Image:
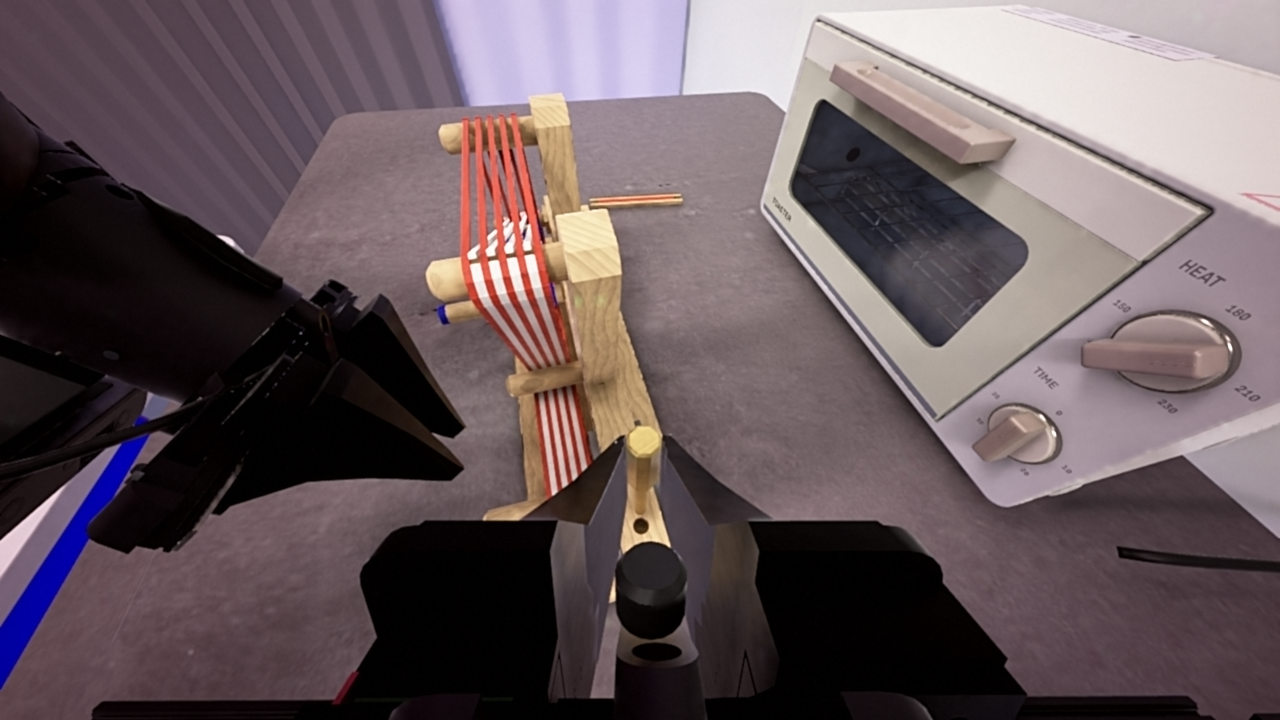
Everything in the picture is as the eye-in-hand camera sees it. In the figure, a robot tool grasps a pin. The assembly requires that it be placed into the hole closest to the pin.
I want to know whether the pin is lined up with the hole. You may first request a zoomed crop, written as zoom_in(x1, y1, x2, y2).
zoom_in(590, 460, 690, 560)
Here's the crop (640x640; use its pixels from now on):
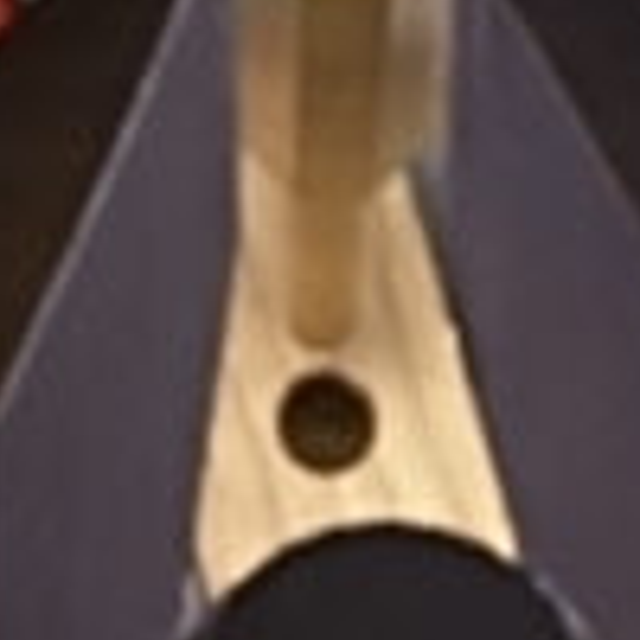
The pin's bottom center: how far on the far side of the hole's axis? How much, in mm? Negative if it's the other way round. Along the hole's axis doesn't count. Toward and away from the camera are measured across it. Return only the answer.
7.2
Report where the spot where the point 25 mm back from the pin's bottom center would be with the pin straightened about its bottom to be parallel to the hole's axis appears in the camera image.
(326, 209)
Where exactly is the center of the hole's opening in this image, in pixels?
(327, 420)
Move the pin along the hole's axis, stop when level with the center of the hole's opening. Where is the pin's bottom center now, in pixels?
(320, 320)
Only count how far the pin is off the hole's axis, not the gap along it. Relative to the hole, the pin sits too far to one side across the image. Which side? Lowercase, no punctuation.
left
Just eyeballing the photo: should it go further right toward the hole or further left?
It should go further right.
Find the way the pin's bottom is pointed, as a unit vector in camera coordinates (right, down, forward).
[-0.02, 0.61, 0.79]
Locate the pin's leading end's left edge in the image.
(281, 315)
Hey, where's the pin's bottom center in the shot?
(320, 317)
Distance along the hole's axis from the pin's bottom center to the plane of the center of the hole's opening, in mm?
Hard to tell when looking along the axis: roughly 0 to 12 mm. A look from the side would help.
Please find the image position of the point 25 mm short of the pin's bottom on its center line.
(326, 206)
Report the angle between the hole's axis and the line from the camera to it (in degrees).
14
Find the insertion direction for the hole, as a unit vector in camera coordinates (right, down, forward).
[-0.02, 0.61, 0.79]
